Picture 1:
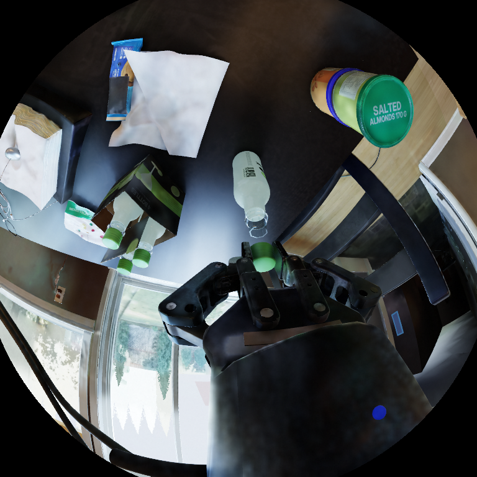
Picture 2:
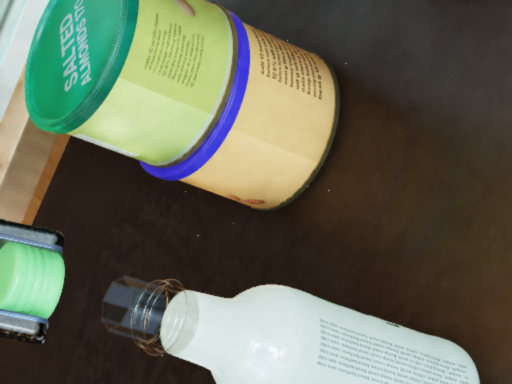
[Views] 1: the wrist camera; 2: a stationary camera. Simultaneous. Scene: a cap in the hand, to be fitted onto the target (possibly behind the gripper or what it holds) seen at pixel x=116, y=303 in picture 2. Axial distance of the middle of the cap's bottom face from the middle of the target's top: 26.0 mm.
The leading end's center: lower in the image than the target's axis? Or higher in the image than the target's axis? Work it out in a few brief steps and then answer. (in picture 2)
Leading end at [48, 287], target at [116, 303]
Gap along the axis ≈ 26.0 mm
Pushed straight on, it lands at [111, 306]
Its miss has a component of 4.8 px down in the image
Scale that way ≈ 2.86 px/mm
Offset = 4.8 / 2.86 = 1.7 mm
Answer: lower

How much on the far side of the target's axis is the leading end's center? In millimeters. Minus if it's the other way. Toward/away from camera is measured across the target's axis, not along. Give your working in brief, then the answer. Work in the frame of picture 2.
Picture 2: leading end at [48, 287], target at [116, 303]
Picture 1: leading end at [260, 250], target at [258, 232]
Let g be the gap along the axis, d the offset away from picture 2's camera, and s the offset downward in picture 2
s ≈ 1.7 mm
In picture 2 it looks 23.9 mm out along the axis: 0.86 g + 0.51 d = 23.9
In picture 1 it looks 17.9 mm out along the axis: 0.77 g - 0.6 d - 0.23 s = 17.9
Solving: g = 26.0 mm, d = 2.9 mm
Answer: +2.9

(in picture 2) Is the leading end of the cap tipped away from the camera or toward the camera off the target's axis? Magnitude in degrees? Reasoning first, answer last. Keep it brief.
Leading end at [48, 287]
10 mm back along its center line: [21, 280]
If it were straight, that would be at [23, 280]
The difference has a component of 1.3 px away from the camera
At about 1.34 px/mm, that's 1.3 / 1.34 = 1.0 mm
Its back end leans asin(1.0 / 10) = 6° that way, so its leading end points toward the camera
Answer: 6° toward

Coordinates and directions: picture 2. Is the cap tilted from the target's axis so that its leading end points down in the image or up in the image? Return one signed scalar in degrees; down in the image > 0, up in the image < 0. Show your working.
Leading end at [48, 287]
10 mm back along its center line: [21, 280]
If it were straight, that would be at [23, 280]
The difference has a component of 0.8 px down in the image
At about 2.96 px/mm, that's 0.8 / 2.96 = 0.3 mm
Its back end leans asin(0.3 / 10) = 2° that way, so its leading end points up in the image
Answer: -2
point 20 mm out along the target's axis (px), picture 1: [260, 247]
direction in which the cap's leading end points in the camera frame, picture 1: [-0.04, -0.72, 0.70]
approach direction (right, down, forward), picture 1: [-0.05, -0.78, 0.62]
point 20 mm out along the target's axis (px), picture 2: [68, 288]
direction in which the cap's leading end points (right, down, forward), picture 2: [0.83, 0.27, 0.48]
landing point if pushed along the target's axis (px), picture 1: [257, 230]

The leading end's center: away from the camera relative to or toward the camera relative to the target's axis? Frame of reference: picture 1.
toward
